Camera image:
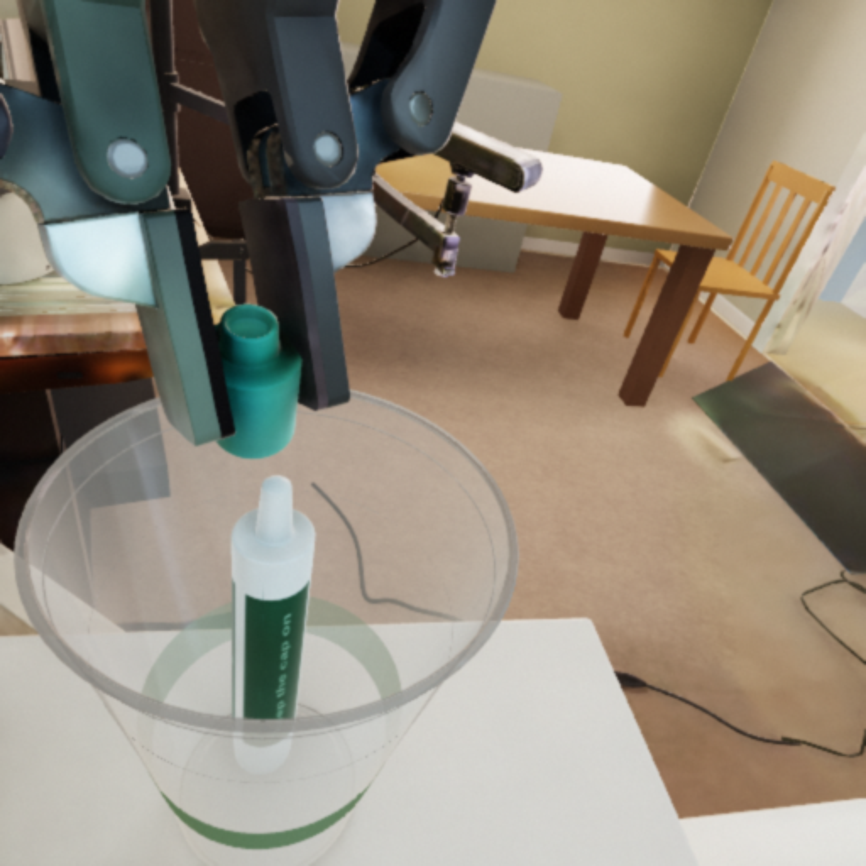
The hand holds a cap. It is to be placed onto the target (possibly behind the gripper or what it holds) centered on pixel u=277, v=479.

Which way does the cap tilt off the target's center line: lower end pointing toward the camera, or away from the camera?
away
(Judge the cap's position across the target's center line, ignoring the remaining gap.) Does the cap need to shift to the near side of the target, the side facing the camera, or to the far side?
near
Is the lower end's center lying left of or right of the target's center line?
left
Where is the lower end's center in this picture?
(252, 426)
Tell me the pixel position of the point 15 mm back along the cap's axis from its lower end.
(251, 373)
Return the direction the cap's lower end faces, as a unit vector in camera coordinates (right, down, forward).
[-0.19, 0.65, 0.73]
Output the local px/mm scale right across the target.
5.0
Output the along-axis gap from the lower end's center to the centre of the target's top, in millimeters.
7.9
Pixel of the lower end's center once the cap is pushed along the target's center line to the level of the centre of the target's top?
(251, 456)
